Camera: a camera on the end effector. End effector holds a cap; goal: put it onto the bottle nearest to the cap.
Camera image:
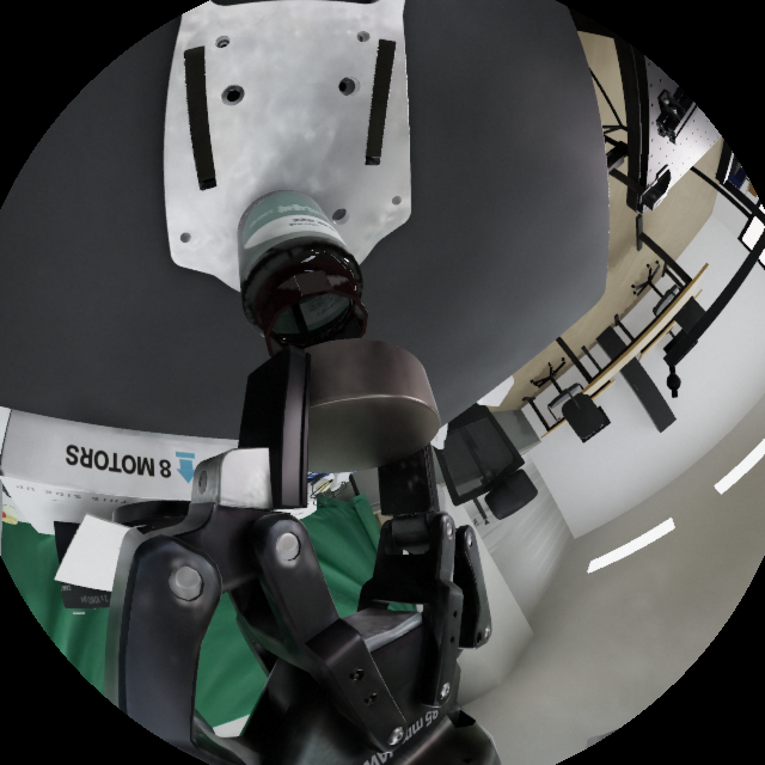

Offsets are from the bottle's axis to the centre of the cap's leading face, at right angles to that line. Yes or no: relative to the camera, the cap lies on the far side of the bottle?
No
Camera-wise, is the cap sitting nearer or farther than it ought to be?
nearer
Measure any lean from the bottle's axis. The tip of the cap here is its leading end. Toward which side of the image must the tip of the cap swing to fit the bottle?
Left
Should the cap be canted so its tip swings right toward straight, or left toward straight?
Left
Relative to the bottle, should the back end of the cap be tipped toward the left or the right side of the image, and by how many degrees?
Toward the right side, 13 degrees
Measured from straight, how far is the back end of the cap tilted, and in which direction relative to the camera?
4°, toward the camera
